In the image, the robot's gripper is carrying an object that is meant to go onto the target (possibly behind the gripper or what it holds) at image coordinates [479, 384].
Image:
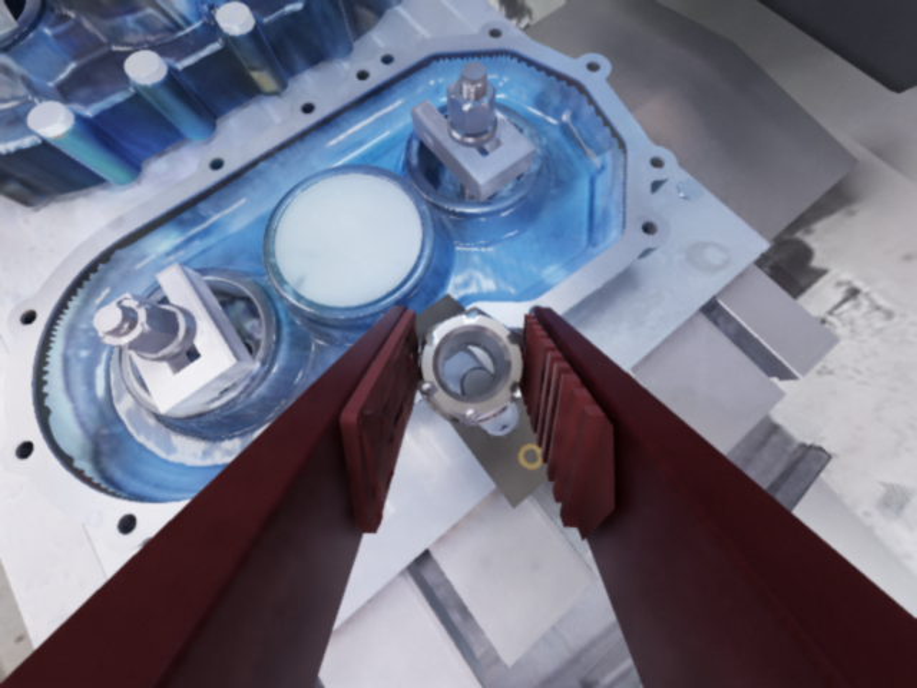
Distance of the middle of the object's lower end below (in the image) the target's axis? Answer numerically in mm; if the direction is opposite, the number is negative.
-2.1

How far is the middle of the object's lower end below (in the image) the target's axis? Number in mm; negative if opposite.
-2.1

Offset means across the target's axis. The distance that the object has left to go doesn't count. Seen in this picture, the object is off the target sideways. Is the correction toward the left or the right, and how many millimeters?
Toward the right, 4.5 mm

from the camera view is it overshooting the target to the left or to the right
to the left

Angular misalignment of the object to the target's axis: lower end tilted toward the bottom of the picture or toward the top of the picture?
up

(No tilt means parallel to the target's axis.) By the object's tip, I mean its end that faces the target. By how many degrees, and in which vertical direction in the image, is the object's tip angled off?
3.6° up
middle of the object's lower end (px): (468, 370)
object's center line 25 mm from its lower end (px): (471, 363)
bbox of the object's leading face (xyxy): [416, 319, 520, 424]
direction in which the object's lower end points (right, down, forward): [0.01, 0.16, 0.99]
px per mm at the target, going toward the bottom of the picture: 2.6
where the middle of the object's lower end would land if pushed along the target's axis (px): (467, 379)
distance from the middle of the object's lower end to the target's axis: 5.0 mm
